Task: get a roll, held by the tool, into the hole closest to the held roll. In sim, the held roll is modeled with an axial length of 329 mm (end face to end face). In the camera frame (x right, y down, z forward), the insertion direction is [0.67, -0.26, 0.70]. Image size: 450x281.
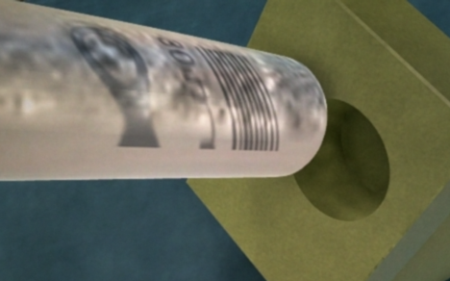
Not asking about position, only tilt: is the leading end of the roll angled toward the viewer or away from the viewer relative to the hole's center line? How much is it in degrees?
5° away

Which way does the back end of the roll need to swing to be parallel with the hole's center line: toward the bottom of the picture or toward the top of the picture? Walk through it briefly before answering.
Leading end at (284, 117)
50 mm back along its center line: (145, 103)
If it were straight, that would be at (146, 153)
The difference has a component of 47.3 px toward the top of the picture
At about 4.17 px/mm, that's 47.3 / 4.17 = 11.3 mm
Its back end leans asin(11.3 / 50) = 13° that way, so its leading end points toward the bottom of the picture
Answer: Down

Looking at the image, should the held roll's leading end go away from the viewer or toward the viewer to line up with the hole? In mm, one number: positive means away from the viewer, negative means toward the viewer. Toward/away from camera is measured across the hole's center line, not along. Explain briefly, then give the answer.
Leading end at (284, 117), hole at (336, 161)
Gap along the axis ≈ 6.4 mm
Pushed straight in, it lands at (298, 114)
Its miss has a component of 22.9 px away from the viewer
Scale that way ≈ 2.48 px/mm
Offset = 22.9 / 2.48 = 9.2 mm
Answer: -9.2
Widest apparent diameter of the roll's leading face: 116 px
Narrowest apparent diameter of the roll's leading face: 85 px
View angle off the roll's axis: 42°
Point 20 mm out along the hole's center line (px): (291, 177)
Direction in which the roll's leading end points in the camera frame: [0.66, -0.02, 0.75]
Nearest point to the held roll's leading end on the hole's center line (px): (322, 166)
